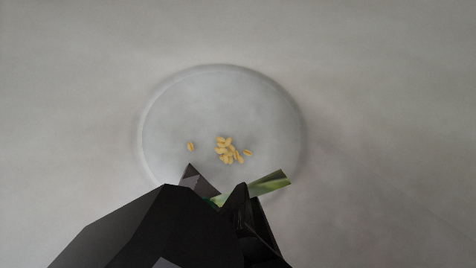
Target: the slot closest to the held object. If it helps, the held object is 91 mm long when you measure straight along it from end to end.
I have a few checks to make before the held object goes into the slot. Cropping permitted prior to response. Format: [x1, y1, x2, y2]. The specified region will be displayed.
[170, 140, 270, 240]
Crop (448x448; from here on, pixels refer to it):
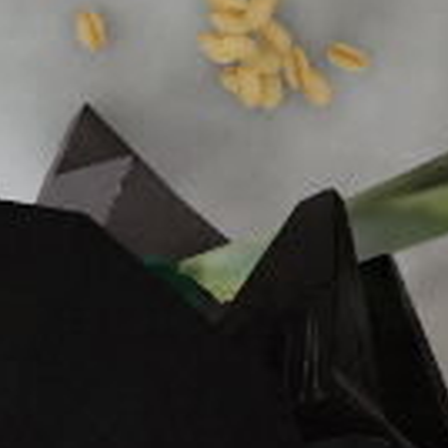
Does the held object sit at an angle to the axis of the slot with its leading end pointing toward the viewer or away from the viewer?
toward
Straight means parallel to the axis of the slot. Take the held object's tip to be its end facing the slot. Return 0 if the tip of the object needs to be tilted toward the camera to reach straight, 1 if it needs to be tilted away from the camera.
1
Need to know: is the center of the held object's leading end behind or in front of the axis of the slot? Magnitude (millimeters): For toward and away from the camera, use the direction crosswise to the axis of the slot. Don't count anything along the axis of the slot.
behind, 9.4 mm
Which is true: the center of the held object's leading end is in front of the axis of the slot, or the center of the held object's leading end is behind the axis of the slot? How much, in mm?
behind, 9.4 mm
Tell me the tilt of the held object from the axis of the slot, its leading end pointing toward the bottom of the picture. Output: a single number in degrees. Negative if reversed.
10
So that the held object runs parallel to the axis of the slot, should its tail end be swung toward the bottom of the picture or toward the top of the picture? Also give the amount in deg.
down, 10°
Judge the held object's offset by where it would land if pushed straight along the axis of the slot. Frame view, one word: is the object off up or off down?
up
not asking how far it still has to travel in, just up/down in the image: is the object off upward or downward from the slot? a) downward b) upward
b
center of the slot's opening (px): (171, 288)
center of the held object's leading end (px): (199, 279)
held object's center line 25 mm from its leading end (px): (276, 249)
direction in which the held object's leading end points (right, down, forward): [-0.83, 0.45, 0.32]
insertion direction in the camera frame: [-0.84, 0.32, 0.44]
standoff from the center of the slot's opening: 1.4 mm
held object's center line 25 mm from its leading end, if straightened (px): (276, 268)
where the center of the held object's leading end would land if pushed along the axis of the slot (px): (195, 279)
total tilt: 10°
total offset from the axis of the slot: 9.5 mm
